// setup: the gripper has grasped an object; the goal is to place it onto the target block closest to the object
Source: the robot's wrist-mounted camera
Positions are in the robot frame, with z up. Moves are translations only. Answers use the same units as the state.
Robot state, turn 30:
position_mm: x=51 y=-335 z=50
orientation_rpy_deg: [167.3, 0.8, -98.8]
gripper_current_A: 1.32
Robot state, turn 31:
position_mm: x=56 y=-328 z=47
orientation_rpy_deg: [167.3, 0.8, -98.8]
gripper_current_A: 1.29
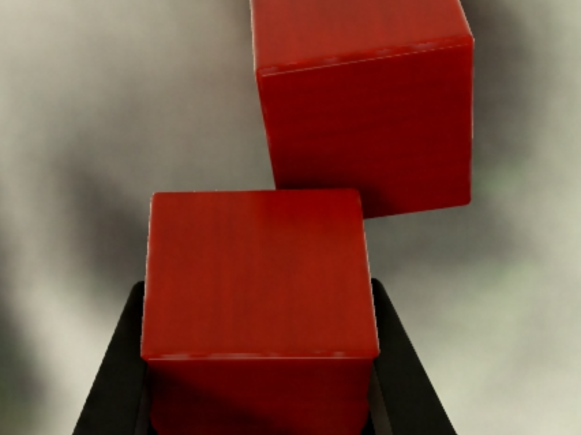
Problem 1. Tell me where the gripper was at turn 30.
x=51 y=-335 z=50
